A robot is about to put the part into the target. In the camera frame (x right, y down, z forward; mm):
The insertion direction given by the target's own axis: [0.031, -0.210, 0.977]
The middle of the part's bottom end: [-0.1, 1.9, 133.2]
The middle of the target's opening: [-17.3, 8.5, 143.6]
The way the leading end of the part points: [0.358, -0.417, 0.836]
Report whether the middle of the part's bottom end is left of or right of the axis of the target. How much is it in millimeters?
right, 17 mm
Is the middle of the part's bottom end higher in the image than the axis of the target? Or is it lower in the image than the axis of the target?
higher
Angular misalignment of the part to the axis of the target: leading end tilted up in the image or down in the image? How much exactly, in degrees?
up, 13 deg
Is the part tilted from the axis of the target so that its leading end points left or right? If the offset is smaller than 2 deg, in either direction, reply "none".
right
